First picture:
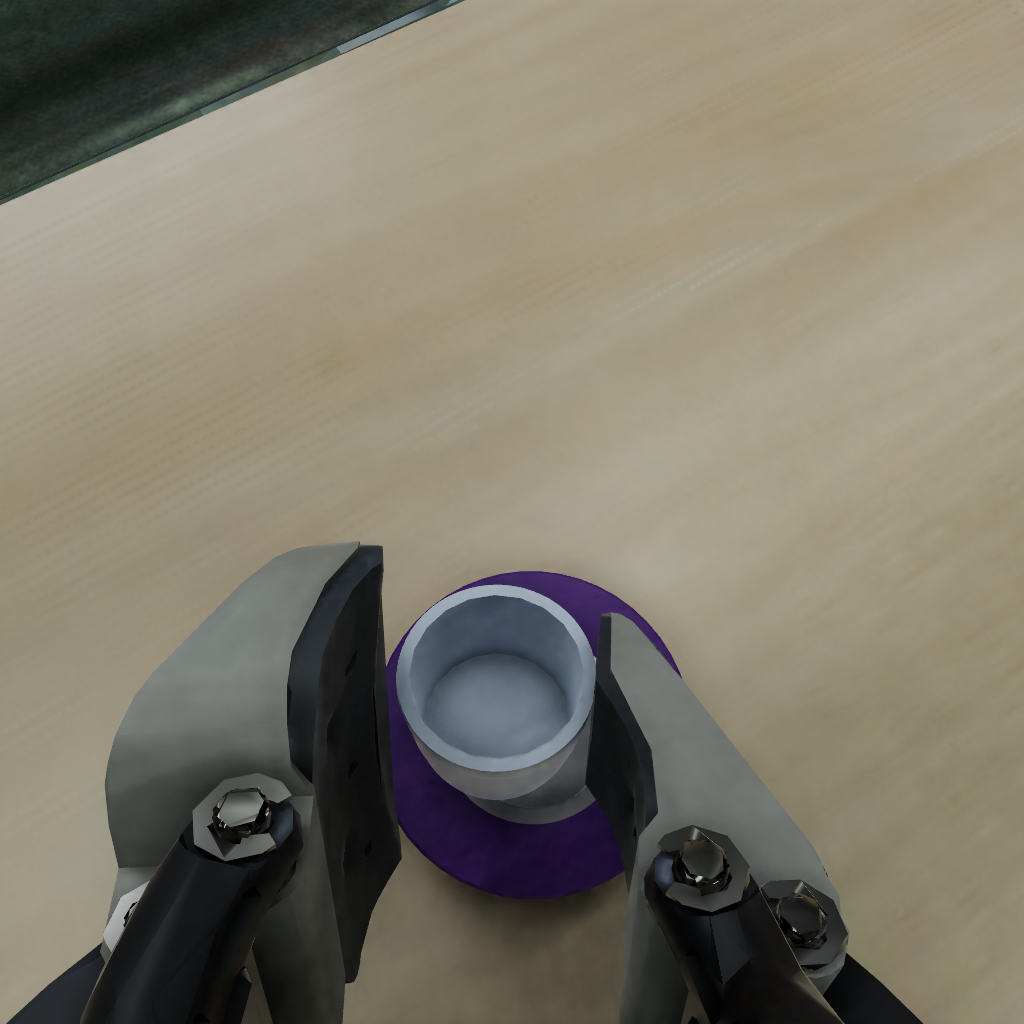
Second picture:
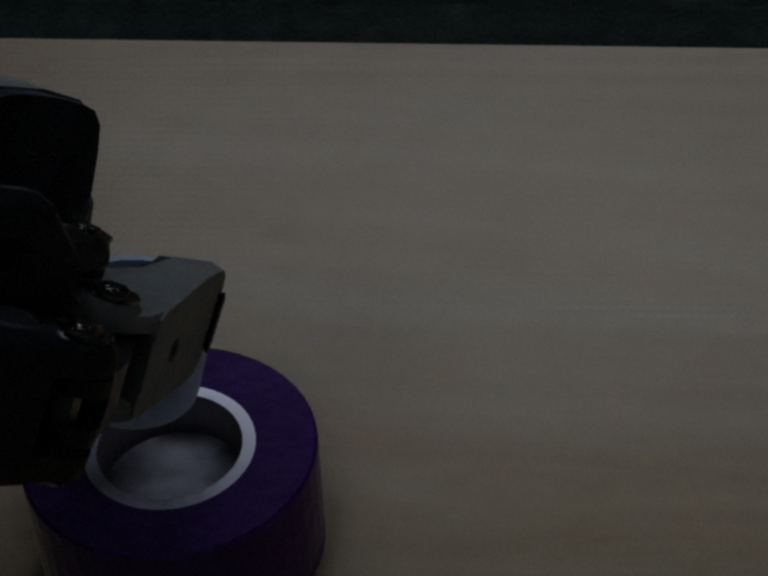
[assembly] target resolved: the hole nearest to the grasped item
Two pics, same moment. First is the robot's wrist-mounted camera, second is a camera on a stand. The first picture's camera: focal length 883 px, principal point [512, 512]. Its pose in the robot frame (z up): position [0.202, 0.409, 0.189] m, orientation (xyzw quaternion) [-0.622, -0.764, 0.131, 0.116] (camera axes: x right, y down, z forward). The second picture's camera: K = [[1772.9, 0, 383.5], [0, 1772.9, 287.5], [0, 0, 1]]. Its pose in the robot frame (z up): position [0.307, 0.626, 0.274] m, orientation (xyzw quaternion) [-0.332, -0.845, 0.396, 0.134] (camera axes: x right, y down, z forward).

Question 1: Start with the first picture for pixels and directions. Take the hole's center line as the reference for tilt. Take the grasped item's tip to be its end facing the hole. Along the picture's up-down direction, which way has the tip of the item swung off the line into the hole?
Downward
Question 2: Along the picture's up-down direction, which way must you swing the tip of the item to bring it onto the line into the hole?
Upward
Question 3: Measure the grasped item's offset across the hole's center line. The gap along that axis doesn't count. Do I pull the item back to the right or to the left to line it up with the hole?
right
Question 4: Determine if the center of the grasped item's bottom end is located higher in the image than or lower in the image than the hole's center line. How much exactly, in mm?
lower, 1.6 mm
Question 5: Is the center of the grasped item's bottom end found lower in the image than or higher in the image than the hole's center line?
lower
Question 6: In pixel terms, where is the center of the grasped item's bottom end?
[496, 726]
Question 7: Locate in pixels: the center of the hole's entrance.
[532, 724]
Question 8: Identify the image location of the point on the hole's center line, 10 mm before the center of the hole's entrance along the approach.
[534, 717]
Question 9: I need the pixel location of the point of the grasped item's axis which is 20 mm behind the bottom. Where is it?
[496, 679]
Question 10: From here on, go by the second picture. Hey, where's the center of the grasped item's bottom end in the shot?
[131, 395]
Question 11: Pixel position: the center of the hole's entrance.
[169, 445]
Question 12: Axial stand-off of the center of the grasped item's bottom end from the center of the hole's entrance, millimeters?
11.3 mm
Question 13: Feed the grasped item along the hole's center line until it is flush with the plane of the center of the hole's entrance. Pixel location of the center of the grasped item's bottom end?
[139, 436]
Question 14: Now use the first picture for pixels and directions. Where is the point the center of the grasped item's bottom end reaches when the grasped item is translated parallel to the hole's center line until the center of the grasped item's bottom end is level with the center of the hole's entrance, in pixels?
[496, 733]
